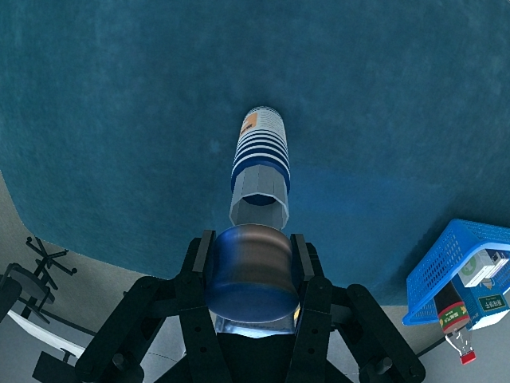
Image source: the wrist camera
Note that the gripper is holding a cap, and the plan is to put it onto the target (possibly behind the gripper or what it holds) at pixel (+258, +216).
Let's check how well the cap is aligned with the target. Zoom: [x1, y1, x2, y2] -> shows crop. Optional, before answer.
[170, 150, 370, 350]
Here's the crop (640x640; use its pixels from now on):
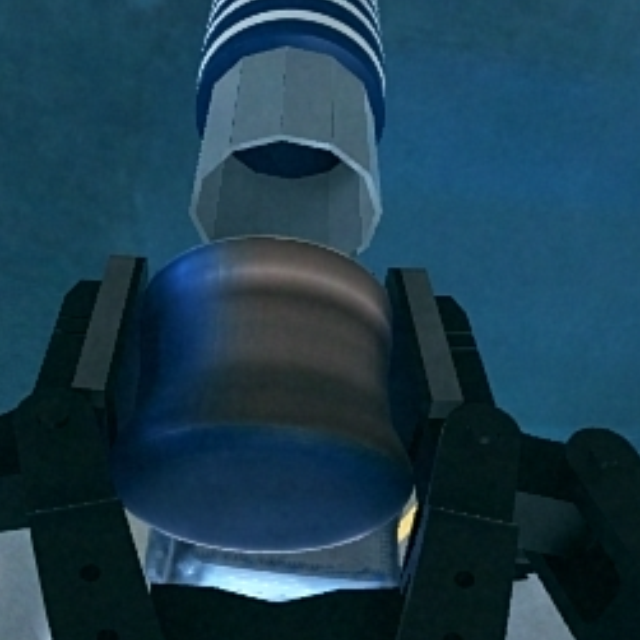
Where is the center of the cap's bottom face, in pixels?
[266, 319]
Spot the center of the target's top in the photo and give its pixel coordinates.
[285, 213]
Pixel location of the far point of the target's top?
[280, 279]
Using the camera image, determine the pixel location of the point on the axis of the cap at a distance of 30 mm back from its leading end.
[260, 462]
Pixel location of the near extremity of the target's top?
[290, 134]
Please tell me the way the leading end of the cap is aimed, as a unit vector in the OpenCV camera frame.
[0.03, -0.64, 0.77]
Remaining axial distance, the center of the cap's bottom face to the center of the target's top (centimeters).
2.77 cm
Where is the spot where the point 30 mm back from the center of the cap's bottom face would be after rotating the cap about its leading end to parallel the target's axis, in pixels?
[257, 456]
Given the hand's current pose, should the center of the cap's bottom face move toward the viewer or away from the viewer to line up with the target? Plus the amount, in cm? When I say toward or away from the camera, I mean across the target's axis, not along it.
toward, 0.26 cm
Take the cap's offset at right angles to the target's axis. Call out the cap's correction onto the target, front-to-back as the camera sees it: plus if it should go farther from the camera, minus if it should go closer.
-2.6 mm
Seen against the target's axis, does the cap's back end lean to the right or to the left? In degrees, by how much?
right, 1.0°
